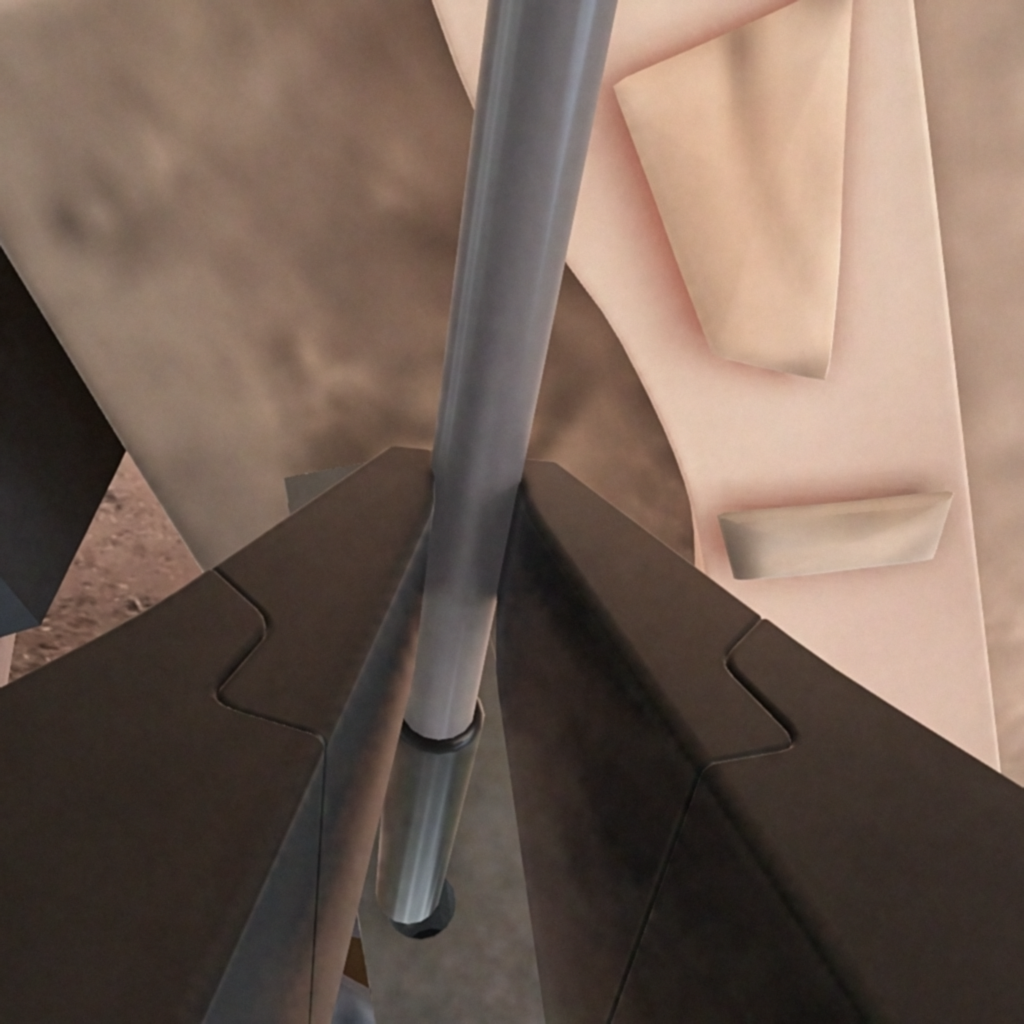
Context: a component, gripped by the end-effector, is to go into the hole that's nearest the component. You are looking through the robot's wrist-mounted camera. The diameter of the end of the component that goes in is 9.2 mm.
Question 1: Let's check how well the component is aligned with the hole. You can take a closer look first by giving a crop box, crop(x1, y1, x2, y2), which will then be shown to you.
crop(350, 654, 720, 1024)
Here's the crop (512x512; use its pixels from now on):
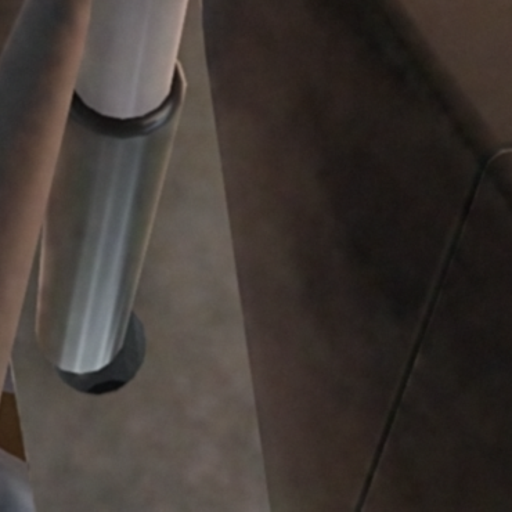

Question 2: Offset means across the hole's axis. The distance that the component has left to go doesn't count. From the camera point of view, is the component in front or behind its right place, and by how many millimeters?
In front, 5.9 mm

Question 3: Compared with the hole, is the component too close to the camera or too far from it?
Too close

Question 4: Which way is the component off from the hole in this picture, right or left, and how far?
Left, 1.7 mm

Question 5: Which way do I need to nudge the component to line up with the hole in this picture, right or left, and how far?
Right, 1.7 mm

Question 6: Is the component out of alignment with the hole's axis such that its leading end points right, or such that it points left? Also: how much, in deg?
Left, 9 deg

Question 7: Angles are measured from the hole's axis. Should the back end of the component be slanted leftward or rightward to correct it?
It should be slanted leftward.

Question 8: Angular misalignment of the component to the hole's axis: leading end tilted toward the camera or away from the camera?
Toward

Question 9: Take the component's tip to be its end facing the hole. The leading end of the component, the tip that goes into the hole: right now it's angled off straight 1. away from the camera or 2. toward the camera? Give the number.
2

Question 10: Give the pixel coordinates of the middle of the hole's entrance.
[98, 345]

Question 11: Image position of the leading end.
[79, 337]

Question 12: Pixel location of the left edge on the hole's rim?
[50, 357]

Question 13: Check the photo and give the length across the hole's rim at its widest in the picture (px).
100 px

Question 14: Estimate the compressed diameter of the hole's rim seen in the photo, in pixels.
93 px

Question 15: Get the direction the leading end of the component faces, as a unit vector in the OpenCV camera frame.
[-0.14, 0.69, 0.71]

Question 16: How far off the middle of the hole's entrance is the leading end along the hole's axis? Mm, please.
20.1 mm

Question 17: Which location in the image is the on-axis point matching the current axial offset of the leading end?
[85, 273]

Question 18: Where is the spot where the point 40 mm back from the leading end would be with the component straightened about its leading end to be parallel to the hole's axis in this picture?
[39, 149]

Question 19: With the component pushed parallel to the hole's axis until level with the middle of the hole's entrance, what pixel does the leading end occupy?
[93, 404]
